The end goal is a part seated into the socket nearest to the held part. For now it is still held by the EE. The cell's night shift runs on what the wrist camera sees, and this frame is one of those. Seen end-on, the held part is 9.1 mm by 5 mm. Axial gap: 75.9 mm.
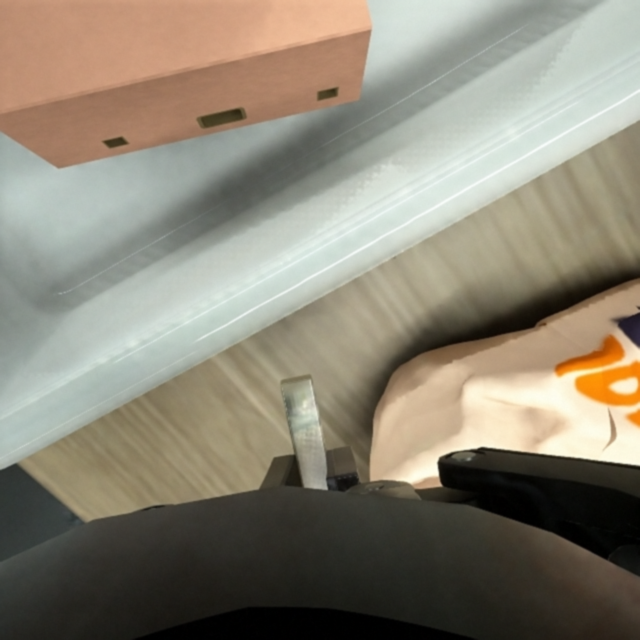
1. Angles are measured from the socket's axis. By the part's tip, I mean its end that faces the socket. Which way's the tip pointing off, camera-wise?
Toward the camera.
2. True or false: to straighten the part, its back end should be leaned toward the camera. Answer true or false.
true
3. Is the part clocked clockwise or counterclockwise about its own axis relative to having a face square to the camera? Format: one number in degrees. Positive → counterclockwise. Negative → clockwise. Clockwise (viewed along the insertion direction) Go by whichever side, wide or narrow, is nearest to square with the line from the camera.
2
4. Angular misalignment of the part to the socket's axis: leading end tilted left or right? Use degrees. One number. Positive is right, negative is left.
1
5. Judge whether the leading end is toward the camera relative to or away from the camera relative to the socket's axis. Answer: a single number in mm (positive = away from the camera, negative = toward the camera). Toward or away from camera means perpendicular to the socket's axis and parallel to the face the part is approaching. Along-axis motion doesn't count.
1.8
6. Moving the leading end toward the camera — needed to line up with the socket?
yes
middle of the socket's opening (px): [222, 118]
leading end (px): [295, 378]
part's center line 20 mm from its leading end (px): [309, 445]
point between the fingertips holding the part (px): [317, 482]
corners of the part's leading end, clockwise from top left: [279, 379], [311, 373], [311, 377], [279, 384]
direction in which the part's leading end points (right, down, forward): [-0.19, -0.97, -0.15]
